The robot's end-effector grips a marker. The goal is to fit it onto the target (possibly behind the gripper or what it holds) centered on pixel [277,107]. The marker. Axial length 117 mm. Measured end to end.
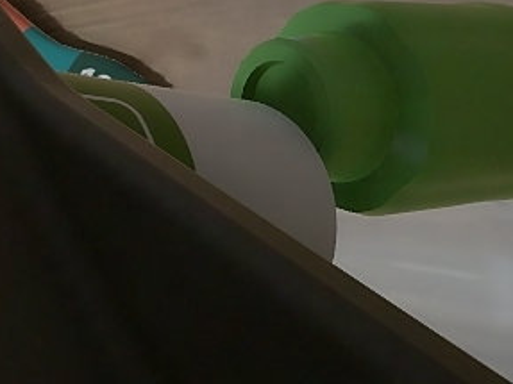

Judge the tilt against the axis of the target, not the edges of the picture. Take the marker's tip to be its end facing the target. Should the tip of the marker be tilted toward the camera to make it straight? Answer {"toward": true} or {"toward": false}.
{"toward": true}
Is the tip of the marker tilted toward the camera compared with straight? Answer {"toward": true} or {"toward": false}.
{"toward": false}
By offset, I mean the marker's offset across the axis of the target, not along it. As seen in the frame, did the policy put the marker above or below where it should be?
Below
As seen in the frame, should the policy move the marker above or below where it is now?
Above
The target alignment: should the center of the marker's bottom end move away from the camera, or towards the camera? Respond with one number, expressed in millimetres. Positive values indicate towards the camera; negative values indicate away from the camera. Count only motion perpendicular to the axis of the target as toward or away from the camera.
3
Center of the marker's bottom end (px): (241, 215)
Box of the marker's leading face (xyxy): [157, 100, 342, 337]
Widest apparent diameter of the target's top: 145 px
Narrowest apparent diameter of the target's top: 111 px
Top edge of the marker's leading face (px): (233, 101)
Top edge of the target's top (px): (266, 37)
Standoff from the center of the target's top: 2 mm
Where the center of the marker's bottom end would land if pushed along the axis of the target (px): (258, 213)
